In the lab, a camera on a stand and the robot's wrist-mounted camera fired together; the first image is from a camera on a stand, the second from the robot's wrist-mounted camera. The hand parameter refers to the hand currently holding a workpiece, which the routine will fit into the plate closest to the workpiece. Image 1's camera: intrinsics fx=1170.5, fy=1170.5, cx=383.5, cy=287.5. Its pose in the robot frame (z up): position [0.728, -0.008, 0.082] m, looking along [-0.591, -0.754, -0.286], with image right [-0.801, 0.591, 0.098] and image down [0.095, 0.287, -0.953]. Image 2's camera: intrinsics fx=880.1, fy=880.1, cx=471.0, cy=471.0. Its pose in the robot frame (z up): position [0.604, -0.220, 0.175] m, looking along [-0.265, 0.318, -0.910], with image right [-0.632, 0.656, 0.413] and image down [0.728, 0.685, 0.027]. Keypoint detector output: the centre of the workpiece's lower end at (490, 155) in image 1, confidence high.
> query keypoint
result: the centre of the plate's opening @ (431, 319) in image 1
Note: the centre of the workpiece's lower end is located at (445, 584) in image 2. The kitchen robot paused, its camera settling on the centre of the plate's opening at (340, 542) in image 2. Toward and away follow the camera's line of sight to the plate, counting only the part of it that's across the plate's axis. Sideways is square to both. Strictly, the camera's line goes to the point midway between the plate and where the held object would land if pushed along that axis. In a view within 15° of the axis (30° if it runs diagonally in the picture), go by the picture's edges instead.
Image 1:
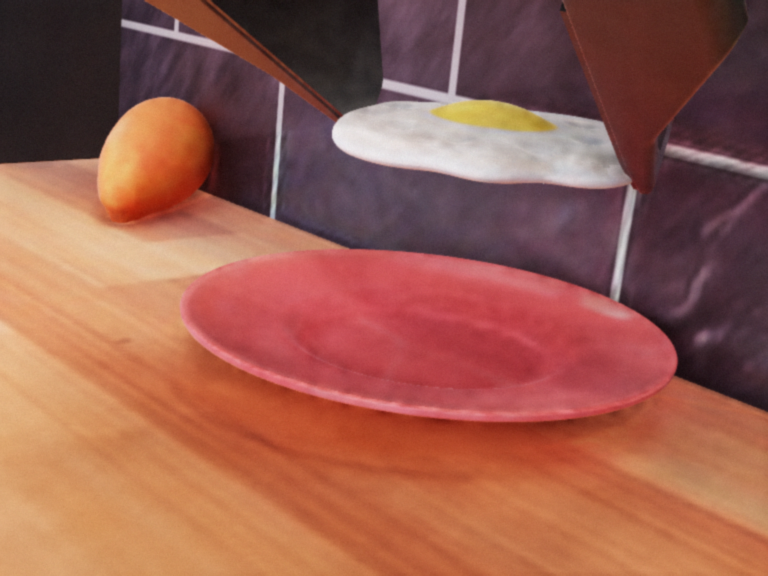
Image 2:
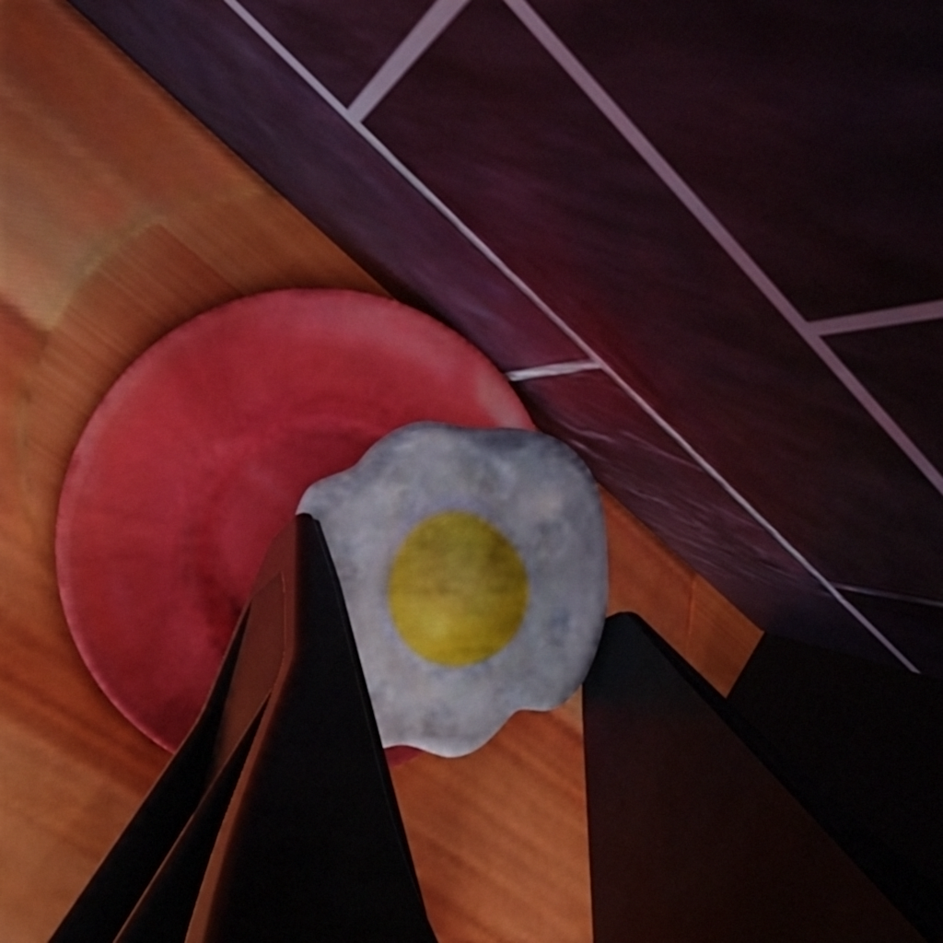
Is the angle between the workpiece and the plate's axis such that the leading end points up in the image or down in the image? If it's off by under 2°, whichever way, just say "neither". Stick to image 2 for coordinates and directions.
neither
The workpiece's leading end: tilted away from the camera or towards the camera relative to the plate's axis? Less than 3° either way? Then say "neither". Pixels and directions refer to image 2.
neither
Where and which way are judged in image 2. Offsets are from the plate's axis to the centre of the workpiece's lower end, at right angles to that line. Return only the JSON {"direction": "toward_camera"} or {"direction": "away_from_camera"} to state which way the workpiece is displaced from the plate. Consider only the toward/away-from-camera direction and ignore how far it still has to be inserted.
{"direction": "away_from_camera"}
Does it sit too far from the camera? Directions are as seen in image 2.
Yes.
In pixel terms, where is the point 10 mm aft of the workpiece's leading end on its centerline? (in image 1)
(497, 101)
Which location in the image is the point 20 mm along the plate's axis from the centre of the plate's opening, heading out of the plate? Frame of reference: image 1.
(443, 220)
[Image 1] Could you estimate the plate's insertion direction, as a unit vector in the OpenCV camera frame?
[-0.10, 0.95, 0.29]
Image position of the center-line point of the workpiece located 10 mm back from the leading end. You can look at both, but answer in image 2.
(471, 595)
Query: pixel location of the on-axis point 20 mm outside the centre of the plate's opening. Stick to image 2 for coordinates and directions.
(372, 554)
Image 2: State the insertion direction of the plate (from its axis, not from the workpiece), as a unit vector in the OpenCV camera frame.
[-0.41, -0.03, 0.91]
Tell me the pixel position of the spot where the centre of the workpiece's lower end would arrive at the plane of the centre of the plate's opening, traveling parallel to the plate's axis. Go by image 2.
(378, 558)
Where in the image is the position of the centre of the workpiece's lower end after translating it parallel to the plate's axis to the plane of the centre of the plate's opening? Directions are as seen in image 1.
(468, 330)
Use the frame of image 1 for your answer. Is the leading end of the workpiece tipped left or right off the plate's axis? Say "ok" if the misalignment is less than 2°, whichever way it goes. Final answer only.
ok
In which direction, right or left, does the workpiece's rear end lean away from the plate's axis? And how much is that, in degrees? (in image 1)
0°
